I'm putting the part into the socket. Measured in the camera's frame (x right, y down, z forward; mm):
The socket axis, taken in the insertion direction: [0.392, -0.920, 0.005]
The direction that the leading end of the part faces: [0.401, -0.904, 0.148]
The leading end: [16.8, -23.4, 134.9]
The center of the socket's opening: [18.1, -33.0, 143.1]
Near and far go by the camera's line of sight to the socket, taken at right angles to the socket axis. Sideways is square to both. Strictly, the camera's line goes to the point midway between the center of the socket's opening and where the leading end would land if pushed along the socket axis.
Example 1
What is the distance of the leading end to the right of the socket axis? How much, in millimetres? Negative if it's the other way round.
+2.9
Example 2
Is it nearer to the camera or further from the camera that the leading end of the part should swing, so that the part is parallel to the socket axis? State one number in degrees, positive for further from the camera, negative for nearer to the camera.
-8
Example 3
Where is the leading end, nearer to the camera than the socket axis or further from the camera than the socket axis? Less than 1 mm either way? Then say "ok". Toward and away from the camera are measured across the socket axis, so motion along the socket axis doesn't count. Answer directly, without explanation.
nearer
